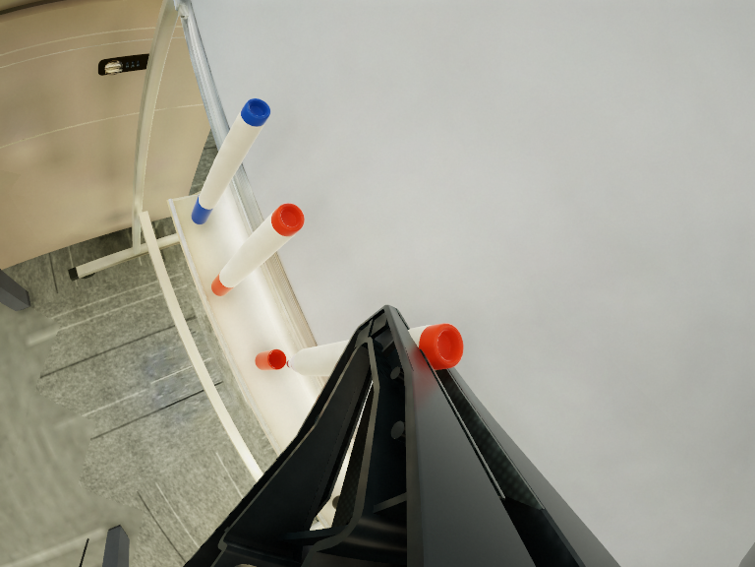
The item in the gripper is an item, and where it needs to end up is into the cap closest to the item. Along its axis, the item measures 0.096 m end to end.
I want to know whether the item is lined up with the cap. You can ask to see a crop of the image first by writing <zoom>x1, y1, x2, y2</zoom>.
<zoom>230, 320, 330, 420</zoom>
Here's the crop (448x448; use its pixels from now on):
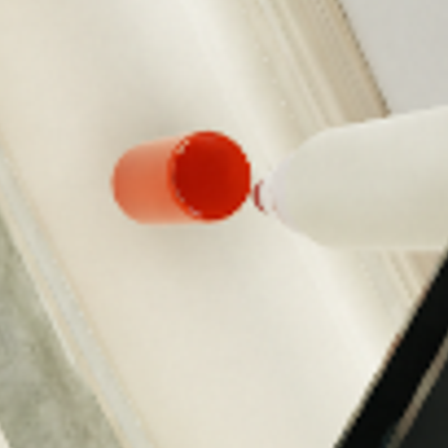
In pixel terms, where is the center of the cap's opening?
(210, 176)
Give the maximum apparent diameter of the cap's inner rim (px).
79 px
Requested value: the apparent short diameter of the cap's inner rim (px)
72 px
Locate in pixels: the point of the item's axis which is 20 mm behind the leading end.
(339, 189)
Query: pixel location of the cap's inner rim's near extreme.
(173, 179)
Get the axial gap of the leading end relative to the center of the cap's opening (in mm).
22.6 mm
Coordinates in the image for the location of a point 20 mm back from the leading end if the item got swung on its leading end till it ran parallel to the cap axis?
(343, 189)
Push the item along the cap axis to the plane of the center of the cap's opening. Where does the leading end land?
(184, 202)
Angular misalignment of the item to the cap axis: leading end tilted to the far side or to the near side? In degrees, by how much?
far side, 1°
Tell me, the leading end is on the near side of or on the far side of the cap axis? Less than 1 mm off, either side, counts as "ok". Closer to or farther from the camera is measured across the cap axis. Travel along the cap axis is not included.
near side
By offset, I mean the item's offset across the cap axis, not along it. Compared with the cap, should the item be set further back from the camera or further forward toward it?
Further back
